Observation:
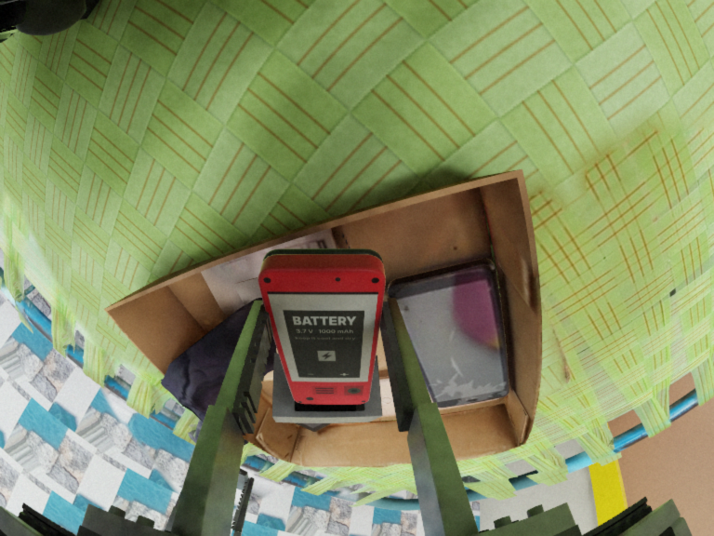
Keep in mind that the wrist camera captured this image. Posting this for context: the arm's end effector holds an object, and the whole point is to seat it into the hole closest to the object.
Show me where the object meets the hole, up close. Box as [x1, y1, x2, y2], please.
[230, 220, 490, 480]
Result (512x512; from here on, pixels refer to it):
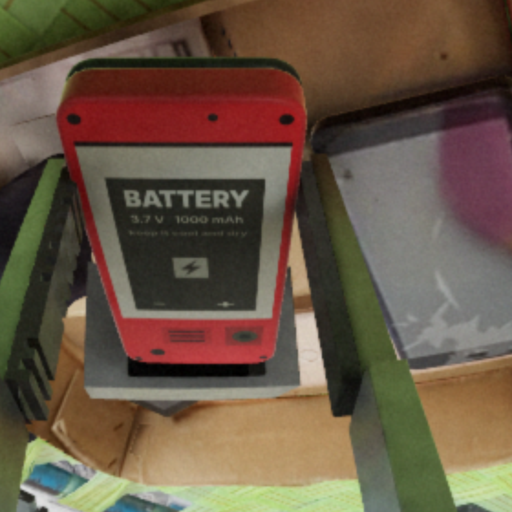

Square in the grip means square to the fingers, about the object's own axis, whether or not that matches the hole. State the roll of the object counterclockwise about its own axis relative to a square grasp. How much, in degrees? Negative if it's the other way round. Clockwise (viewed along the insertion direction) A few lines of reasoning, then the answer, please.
Across its leading end, its midline runs from [137, 346] to [264, 347]
Square in the fingers, that would run from [137, 348] to [264, 345]
So it's rolled about 2° clockwise
So: -2

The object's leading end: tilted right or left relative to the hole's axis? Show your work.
Leading end at [200, 347]
50 mm back along its center line: [193, 265]
If it were straight, that would be at [223, 311]
The difference has a component of 30.4 px left
At about 4.02 px/mm, that's 30.4 / 4.02 = 7.6 mm
Its tail end leans asin(7.6 / 50) = 9° that way, so its leading end points right
So: Right

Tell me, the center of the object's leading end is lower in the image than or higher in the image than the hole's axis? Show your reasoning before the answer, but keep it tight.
Leading end at [200, 347], hole at [196, 358]
Gap along the axis ≈ 11.7 mm
Pushed straight in, it lands at [196, 353]
Its miss has a component of 4.9 px up in the image
Scale that way ≈ 2.84 px/mm
Offset = 4.9 / 2.84 = 1.7 mm
So: Higher

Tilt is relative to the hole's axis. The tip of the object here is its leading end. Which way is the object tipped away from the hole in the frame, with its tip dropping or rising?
dropping

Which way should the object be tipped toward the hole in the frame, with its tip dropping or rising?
rising

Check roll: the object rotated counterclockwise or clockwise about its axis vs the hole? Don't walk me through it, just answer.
Clockwise

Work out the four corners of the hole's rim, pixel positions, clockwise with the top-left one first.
[127, 339], [263, 339], [266, 375], [127, 376]

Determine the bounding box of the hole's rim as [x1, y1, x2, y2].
[127, 339, 266, 376]

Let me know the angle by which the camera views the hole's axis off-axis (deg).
11°

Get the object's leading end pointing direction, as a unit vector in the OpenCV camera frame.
[-0.03, 0.75, 0.66]

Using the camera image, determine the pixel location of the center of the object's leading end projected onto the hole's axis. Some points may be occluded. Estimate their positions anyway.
[200, 352]

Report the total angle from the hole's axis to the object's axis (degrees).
17°
